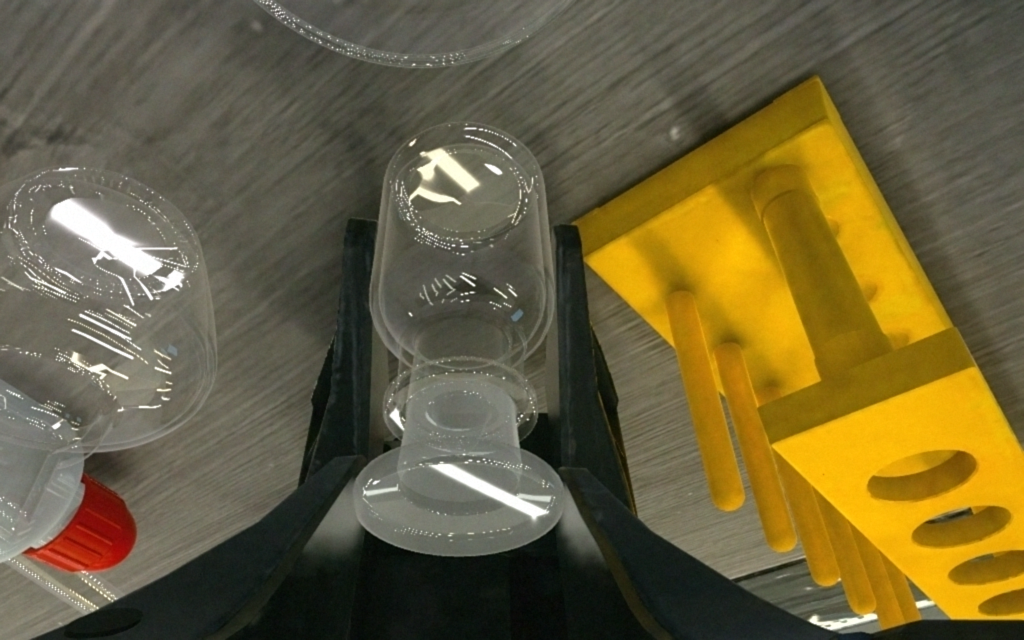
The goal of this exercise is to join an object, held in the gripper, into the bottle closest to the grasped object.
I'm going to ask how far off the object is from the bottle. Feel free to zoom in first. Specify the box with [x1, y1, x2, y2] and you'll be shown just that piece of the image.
[290, 250, 610, 570]
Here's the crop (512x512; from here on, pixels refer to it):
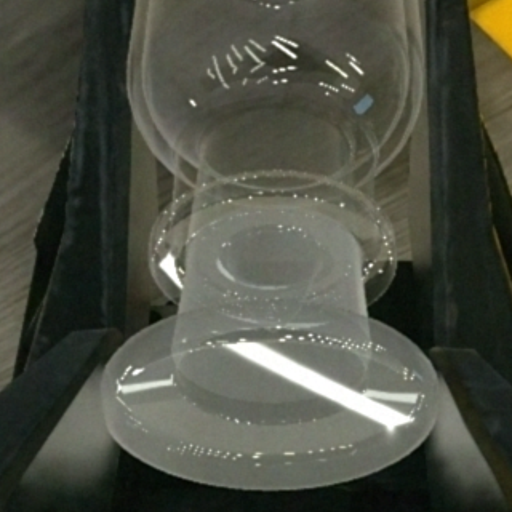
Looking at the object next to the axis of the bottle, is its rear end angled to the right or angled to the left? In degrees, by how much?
left, 1°
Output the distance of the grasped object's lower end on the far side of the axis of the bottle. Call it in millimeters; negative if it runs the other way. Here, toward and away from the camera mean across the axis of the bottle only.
-8.4
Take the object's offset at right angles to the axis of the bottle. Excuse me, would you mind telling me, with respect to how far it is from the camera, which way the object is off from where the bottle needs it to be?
Too near the camera
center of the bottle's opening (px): (273,268)
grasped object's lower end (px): (274,256)
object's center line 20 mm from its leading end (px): (270,400)
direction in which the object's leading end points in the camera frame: [-0.02, -0.74, 0.67]
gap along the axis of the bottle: 3.8 mm
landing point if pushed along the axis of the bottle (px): (275,231)
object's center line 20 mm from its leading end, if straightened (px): (272,400)
